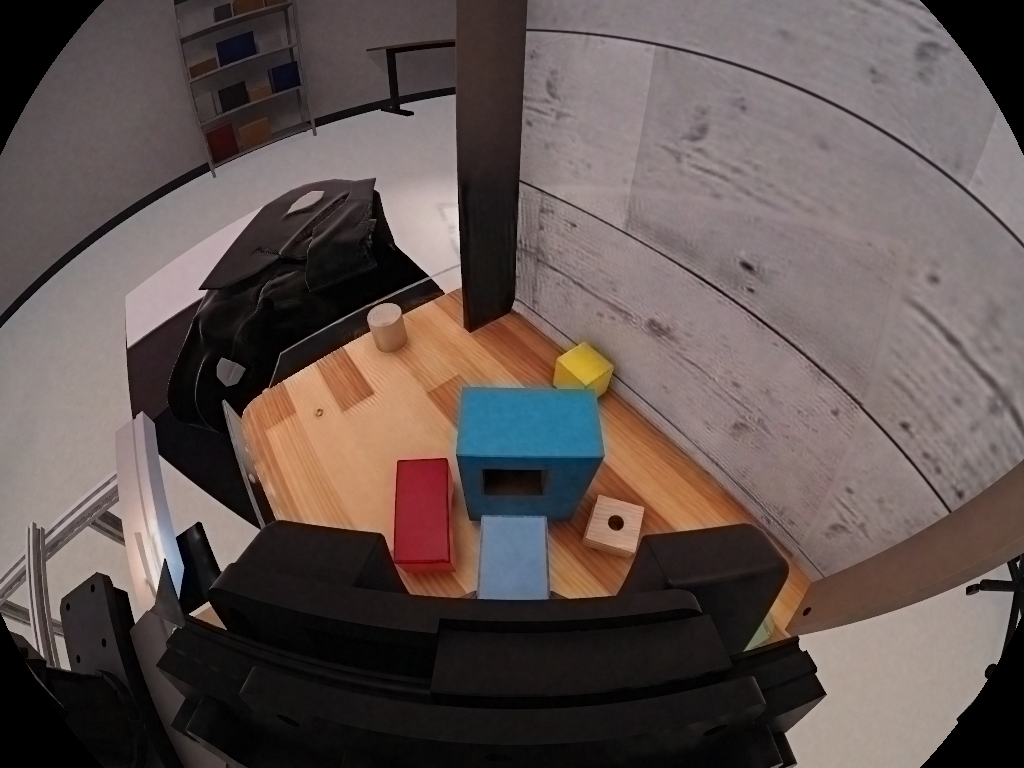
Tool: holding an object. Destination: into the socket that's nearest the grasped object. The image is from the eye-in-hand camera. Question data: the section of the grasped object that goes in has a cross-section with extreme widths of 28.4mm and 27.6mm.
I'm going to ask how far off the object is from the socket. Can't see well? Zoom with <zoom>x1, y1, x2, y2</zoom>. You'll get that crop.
<zoom>410, 470, 600, 660</zoom>
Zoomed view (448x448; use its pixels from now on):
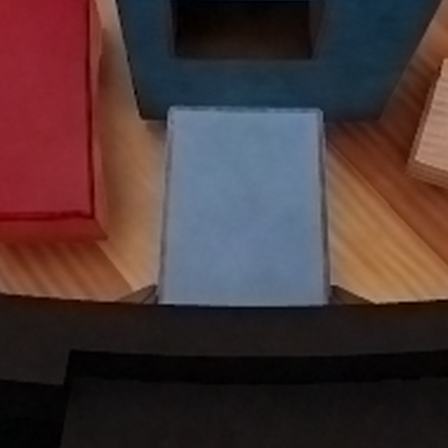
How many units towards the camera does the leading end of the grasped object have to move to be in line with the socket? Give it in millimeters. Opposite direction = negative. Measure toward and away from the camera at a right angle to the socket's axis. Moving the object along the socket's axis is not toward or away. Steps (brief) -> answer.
Leading end at [244, 141], socket at [245, 31]
Gap along the axis ≈ 20.4 mm
Pushed straight in, it lands at [244, 44]
Its miss has a component of 13.3 px farther from the camera
Scale that way ≈ 1.97 px/mm
Offset = 13.3 / 1.97 = 6.8 mm
So: 6.8
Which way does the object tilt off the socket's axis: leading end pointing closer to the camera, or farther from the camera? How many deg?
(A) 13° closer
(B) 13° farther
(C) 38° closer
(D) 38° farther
B
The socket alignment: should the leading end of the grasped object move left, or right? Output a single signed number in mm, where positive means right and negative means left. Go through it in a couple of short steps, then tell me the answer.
Leading end at [244, 141], socket at [245, 31]
Gap along the axis ≈ 20.4 mm
Pushed straight in, it lands at [244, 44]
Its miss has a component of 1.5 px left
Scale that way ≈ 5.08 px/mm
Offset = 1.5 / 5.08 = 0.3 mm
So: 0.3
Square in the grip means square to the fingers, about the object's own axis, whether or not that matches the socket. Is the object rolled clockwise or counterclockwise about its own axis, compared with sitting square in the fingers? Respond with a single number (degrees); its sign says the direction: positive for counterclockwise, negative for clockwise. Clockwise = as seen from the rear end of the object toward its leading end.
-1
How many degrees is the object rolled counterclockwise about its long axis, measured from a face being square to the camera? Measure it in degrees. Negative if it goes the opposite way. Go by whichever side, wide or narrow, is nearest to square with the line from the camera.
-1
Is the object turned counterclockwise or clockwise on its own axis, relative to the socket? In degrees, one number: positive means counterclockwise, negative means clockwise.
1
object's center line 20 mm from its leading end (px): [243, 235]
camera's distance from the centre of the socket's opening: 17.8 cm
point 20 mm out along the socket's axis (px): [245, 129]
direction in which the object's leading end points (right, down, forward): [0.01, -0.63, 0.77]
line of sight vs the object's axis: 61°
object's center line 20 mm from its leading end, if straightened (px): [244, 242]
